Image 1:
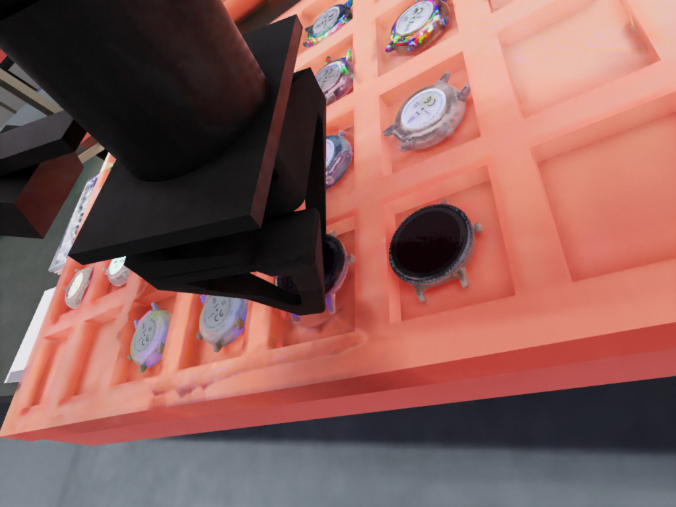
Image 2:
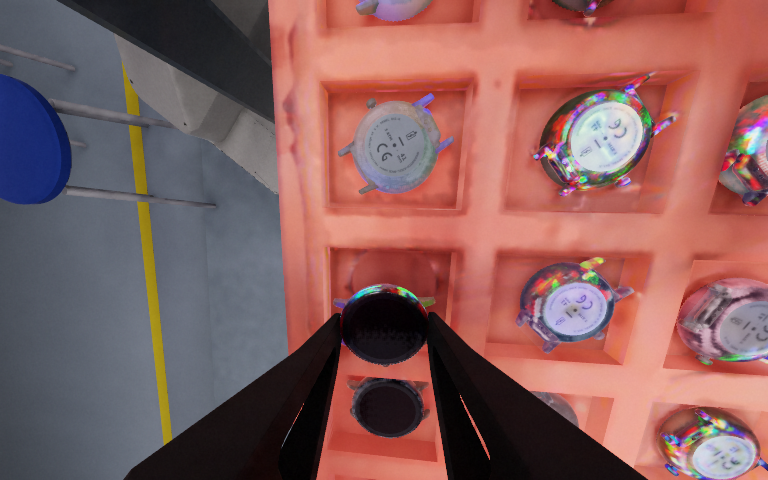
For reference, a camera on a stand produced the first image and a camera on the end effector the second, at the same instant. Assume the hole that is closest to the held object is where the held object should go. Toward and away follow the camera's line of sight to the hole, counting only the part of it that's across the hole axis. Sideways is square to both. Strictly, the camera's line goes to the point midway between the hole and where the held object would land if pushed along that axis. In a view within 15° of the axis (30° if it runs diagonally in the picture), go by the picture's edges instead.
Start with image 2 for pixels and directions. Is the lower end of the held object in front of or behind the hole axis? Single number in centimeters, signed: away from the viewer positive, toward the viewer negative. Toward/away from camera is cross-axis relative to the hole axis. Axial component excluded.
0.70
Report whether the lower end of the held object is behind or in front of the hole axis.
Behind
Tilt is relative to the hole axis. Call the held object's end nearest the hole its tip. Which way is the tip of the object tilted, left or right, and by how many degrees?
Left, 4.2 degrees
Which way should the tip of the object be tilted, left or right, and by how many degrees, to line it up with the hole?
Right, 4.2 degrees
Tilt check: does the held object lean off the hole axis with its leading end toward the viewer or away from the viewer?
Toward
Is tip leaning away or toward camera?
toward
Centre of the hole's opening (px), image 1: [312, 282]
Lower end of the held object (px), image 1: [318, 277]
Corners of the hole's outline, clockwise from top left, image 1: [279, 244], [355, 214], [355, 331], [267, 351]
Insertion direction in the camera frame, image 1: [0.58, 0.43, 0.69]
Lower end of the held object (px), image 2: [384, 316]
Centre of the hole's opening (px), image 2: [386, 301]
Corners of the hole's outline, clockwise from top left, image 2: [321, 246], [457, 252], [448, 354], [324, 343]
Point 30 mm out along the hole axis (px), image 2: [379, 335]
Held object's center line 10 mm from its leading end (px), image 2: [383, 328]
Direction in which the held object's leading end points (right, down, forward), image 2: [0.03, -0.25, 0.97]
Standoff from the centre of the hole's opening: 0.32 cm
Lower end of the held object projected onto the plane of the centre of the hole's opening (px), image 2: [385, 313]
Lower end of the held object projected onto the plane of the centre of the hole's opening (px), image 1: [322, 279]
